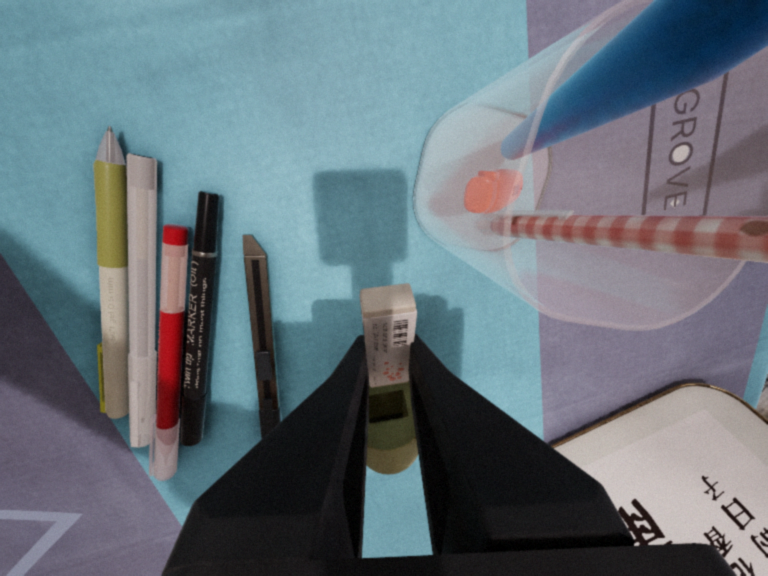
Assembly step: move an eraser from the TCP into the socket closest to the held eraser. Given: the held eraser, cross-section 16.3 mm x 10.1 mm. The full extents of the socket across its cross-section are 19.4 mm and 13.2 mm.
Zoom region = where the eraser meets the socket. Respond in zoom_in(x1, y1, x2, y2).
zoom_in(260, 280, 470, 490)
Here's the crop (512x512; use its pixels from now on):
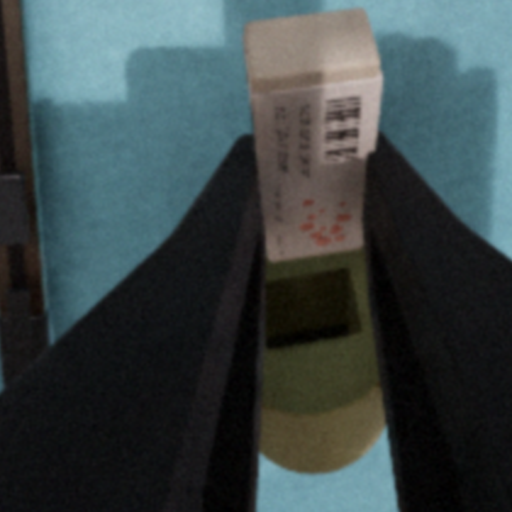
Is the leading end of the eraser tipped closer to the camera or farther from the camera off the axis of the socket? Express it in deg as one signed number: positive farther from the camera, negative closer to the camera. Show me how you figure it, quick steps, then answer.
If it were straight, the eraser would be seen about 26° from end-on
It's seen about 26° from end-on
Its back end leans 26 - 26 = 0°
Answer: 0
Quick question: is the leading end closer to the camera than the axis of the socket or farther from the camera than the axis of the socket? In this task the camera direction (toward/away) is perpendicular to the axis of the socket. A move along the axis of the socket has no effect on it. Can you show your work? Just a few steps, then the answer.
Leading end at x=312, y=231, socket at x=307, y=307
Gap along the axis ≈ 26.8 mm
Pushed straight in, it lands at x=315, y=293
Its miss has a component of 13.4 px farther from the camera
Scale that way ≈ 5.06 px/mm
Offset = 13.4 / 5.06 = 2.6 mm
Answer: farther
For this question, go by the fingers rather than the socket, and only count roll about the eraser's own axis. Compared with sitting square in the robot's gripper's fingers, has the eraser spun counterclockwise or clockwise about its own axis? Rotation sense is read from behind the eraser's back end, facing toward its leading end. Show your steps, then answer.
Across its leading end, its midline runs from x=266, y=238 to x=356, y=224
Square in the fingers, that would run from x=266, y=233 to x=357, y=230
So it's rolled about 7° counterclockwise
Answer: counterclockwise
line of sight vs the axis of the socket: 21 degrees
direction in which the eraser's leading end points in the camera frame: [0.01, 0.66, 0.75]
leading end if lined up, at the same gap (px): x=302, y=247
